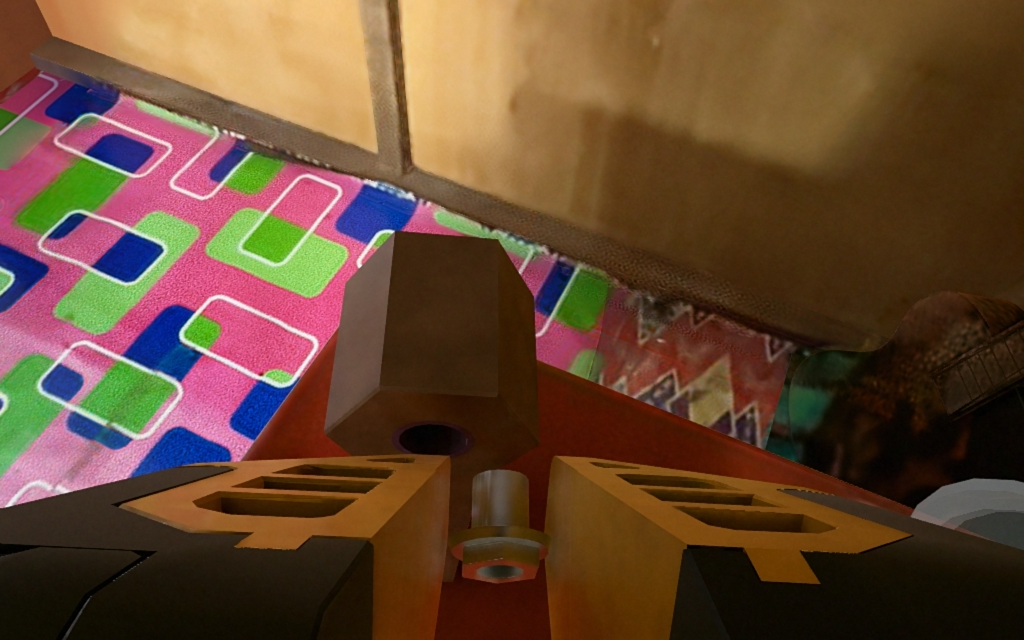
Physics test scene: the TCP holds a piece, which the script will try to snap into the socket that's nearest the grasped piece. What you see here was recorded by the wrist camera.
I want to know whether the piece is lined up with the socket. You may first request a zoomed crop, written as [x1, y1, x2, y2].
[310, 290, 660, 640]
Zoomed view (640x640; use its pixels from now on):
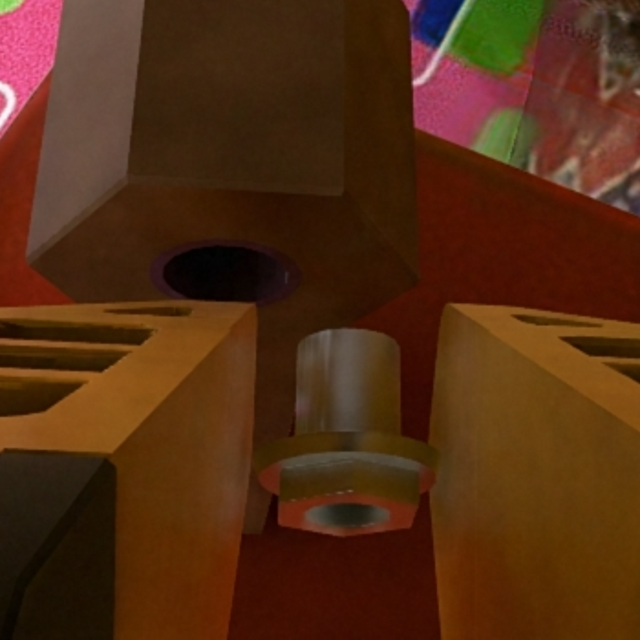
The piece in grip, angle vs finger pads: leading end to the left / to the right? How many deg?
2 deg left
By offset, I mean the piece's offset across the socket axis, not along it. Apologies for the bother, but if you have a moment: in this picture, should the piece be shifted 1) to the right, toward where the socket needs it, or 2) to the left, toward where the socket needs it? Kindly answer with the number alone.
2
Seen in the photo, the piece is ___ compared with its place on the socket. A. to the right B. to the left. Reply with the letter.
A
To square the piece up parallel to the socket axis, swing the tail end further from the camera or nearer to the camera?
Nearer
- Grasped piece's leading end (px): (348, 348)
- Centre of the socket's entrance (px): (225, 276)
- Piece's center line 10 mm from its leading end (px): (347, 475)
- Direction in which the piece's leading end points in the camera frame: [0.00, -0.84, 0.55]
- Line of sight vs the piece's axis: 68 deg
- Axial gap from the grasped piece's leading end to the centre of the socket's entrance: 0.6 cm
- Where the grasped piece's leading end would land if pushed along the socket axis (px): (348, 277)
